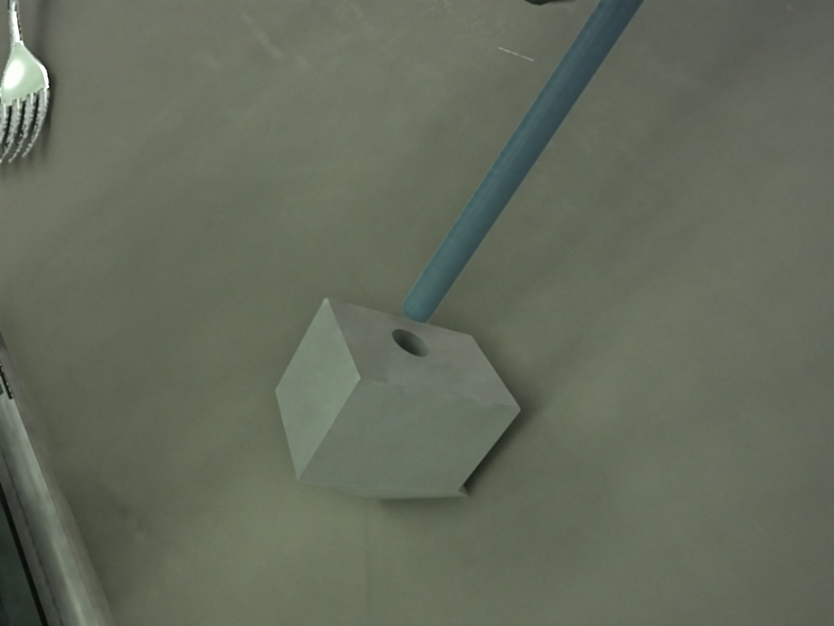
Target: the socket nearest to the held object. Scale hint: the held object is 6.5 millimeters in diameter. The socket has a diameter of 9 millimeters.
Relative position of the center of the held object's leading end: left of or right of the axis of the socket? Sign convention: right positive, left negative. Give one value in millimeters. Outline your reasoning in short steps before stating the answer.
Leading end at x=412, y=316, socket at x=410, y=342
Gap along the axis ≈ 6.1 mm
Pushed straight in, it lands at x=398, y=338
Its miss has a component of 12.1 px left
Scale that way ≈ 4.73 px/mm
Offset = 12.1 / 4.73 = 2.6 mm
=> -2.6

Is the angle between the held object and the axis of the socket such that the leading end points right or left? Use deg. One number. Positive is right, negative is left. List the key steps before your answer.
Leading end at x=412, y=316
50 mm back along its center line: x=559, y=95
If it were straight, that would be at x=553, y=91
The difference has a component of 7.3 px right
At about 5.71 px/mm, that's 7.3 / 5.71 = 1.3 mm
Its tail end leans asin(1.3 / 50) = 1° that way, so its leading end points left
=> -1

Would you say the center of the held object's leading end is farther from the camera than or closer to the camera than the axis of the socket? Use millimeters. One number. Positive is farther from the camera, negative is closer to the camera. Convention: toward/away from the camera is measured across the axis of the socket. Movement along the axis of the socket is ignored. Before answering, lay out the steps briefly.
Leading end at x=412, y=316, socket at x=410, y=342
Gap along the axis ≈ 6.1 mm
Pushed straight in, it lands at x=398, y=338
Its miss has a component of 2.8 px closer to the camera
Scale that way ≈ 2.09 px/mm
Offset = 2.8 / 2.09 = 1.3 mm
=> -1.3

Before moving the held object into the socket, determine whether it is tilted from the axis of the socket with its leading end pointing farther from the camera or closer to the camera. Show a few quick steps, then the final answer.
If it were straight, the held object would be seen about 66° from end-on
It's seen about 70° from end-on
Its tail end leans 70 - 66 = 4° farther from the camera, so its leading end points closer to the camera
=> closer
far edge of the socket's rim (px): x=415, y=334
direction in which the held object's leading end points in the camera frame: [-0.52, 0.78, 0.34]
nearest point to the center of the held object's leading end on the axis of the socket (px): x=424, y=320
